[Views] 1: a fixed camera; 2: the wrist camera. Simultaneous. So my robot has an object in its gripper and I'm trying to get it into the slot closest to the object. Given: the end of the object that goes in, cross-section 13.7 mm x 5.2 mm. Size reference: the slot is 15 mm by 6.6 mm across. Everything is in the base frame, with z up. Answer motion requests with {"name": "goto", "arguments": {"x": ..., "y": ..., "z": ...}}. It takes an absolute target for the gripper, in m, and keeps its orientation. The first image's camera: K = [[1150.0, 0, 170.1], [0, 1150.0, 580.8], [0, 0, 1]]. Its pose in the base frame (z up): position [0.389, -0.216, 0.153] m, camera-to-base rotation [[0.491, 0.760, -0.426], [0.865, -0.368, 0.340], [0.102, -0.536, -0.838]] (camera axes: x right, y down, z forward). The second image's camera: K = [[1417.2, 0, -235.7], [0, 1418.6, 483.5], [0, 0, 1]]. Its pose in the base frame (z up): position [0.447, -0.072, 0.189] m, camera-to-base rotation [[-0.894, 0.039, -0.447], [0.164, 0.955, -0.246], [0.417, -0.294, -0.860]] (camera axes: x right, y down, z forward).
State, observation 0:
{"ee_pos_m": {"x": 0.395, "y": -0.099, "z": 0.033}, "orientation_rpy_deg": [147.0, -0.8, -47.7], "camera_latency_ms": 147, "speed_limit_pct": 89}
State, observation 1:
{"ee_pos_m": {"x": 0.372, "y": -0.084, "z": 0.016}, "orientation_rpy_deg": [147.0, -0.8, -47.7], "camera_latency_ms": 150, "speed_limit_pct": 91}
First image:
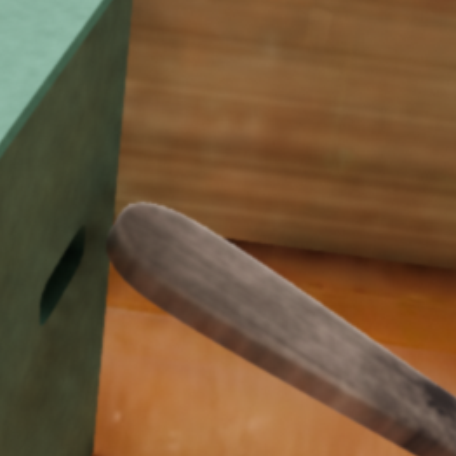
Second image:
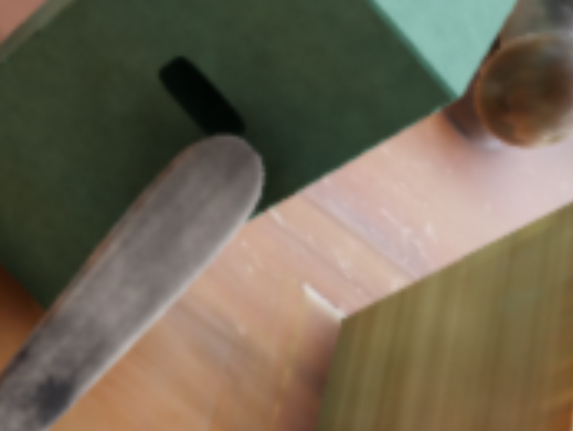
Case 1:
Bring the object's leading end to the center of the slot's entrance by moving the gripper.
{"name": "goto", "arguments": {"x": 0.376, "y": -0.093, "z": 0.014}}
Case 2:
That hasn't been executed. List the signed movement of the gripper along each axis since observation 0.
{"x": -0.023, "y": 0.015, "z": -0.017}
